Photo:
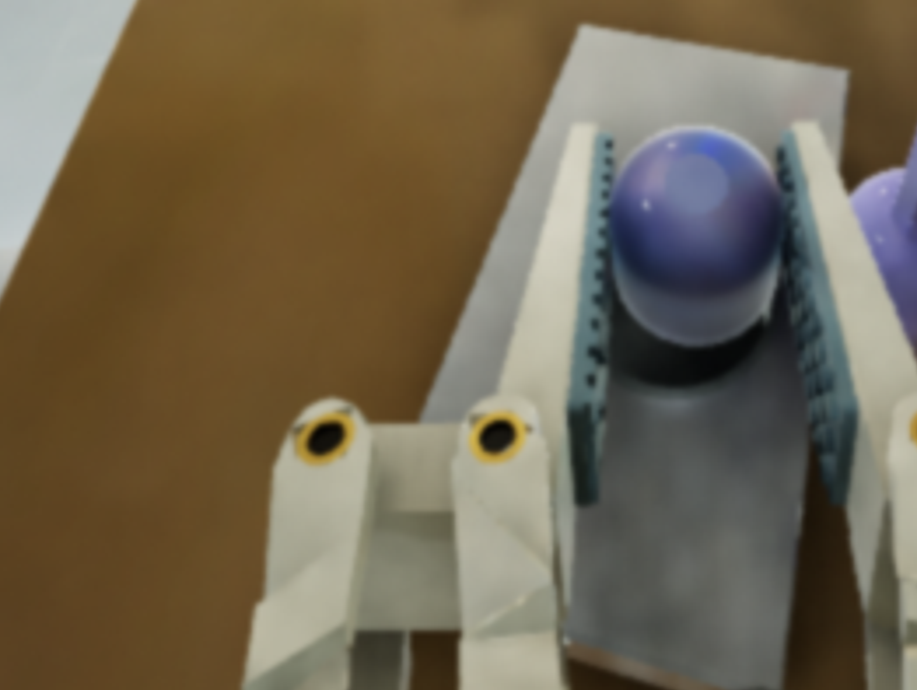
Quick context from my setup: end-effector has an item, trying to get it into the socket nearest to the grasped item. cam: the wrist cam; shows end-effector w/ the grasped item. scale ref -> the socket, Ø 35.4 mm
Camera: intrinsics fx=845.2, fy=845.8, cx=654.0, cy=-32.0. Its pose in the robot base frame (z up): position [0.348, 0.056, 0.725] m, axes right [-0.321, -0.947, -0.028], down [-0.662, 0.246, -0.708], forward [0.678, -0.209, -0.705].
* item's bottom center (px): (695,264)
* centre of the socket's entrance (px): (674,285)
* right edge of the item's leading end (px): (775,265)
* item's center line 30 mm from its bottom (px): (696,190)
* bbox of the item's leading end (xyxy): [616, 191, 775, 348]
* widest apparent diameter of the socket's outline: 194 px
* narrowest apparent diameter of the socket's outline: 188 px
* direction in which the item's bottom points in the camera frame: [0.03, 0.66, 0.75]
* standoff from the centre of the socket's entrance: 0.9 mm
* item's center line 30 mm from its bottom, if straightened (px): (696,178)
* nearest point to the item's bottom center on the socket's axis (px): (674,283)
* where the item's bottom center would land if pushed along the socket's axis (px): (695,267)
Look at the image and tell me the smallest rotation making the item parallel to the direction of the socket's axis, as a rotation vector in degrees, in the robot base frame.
[1, 4, 0]
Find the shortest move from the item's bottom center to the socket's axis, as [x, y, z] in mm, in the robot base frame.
[-2.0, 4.9, 0.0]
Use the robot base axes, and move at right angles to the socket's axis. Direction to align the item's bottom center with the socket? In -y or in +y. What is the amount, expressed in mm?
+y, 4.9 mm
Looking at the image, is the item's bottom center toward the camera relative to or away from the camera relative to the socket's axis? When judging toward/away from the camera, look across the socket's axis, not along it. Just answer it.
away
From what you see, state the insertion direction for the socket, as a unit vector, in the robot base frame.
[0.00, 0.00, -1.00]
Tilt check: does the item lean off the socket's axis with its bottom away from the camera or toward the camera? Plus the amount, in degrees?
away, 4°
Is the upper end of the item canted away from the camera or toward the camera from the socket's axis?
toward
